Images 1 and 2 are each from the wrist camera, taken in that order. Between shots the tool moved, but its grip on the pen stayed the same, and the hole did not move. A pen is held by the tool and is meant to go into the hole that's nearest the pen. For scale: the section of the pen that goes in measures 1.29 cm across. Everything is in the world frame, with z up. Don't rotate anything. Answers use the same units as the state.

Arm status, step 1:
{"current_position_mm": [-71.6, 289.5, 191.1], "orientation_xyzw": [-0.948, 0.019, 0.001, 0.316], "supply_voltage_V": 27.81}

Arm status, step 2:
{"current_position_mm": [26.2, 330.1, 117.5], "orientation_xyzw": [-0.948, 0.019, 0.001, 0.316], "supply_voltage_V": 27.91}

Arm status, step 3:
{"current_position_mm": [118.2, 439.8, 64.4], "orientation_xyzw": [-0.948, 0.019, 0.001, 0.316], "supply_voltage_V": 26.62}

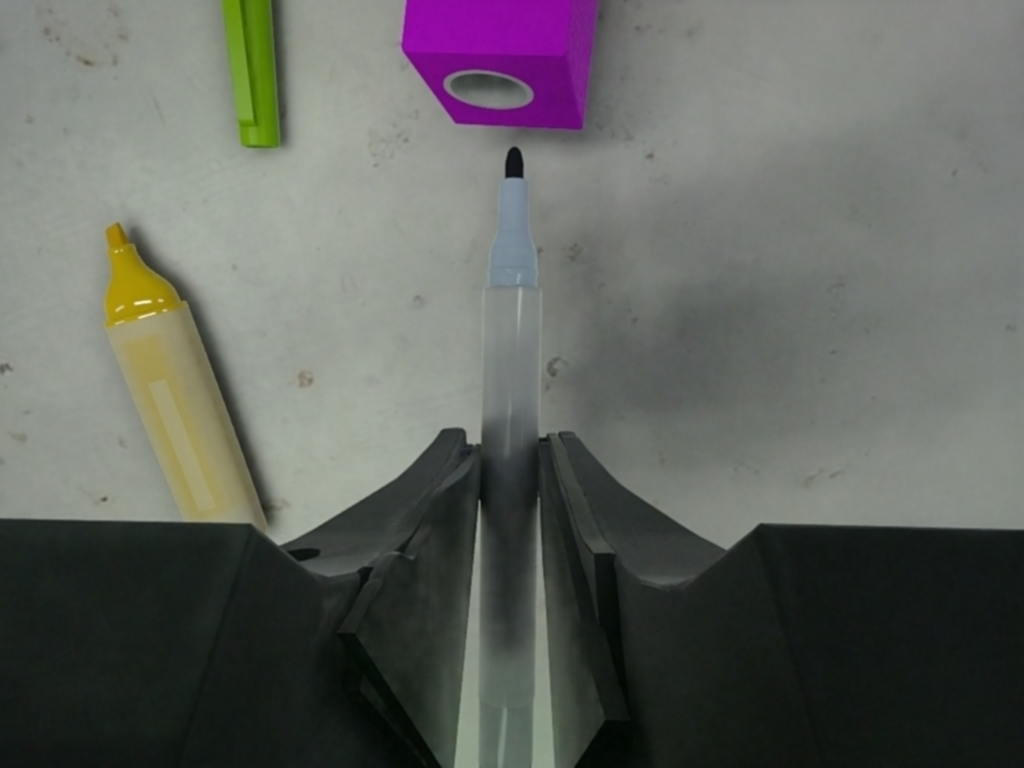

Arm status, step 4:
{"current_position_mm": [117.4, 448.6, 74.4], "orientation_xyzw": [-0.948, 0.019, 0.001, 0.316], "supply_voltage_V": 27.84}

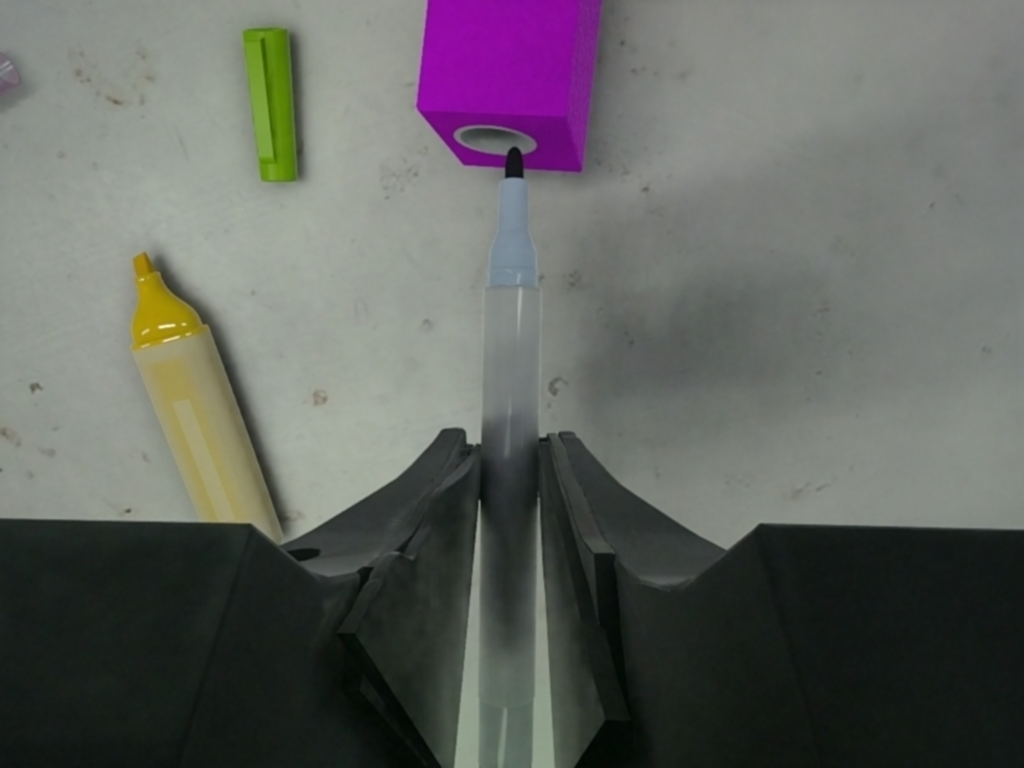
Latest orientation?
[-0.948, 0.019, 0.001, 0.316]
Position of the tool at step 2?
[26.2, 330.1, 117.5]
